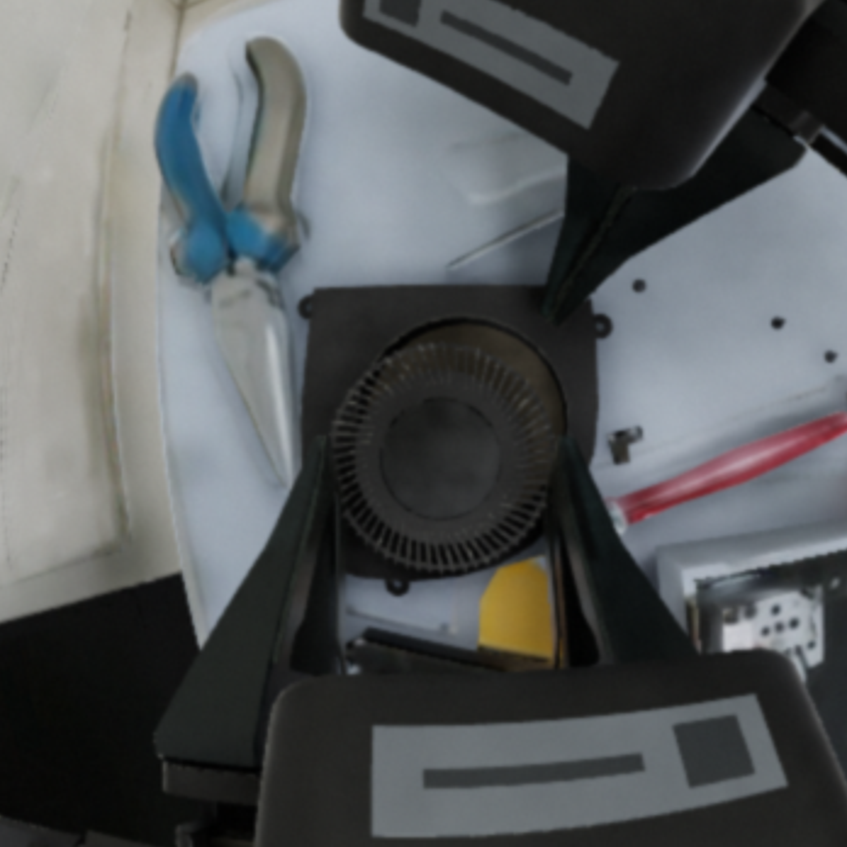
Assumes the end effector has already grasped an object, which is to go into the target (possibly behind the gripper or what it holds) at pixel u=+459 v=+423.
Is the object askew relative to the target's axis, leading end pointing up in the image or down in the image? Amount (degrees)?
up, 2°

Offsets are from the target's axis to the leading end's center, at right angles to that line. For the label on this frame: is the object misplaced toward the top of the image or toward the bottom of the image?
Bottom

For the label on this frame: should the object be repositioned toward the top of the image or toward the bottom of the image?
Top
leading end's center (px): (441, 457)
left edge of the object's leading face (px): (329, 459)
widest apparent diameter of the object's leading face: 225 px
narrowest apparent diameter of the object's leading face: 223 px
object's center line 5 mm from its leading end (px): (440, 459)
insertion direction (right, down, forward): [-0.05, -0.05, 1.00]
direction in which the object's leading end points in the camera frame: [-0.15, -0.09, 0.98]
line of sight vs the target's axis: 7°
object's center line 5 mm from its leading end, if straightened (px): (438, 458)
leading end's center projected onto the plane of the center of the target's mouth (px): (447, 455)
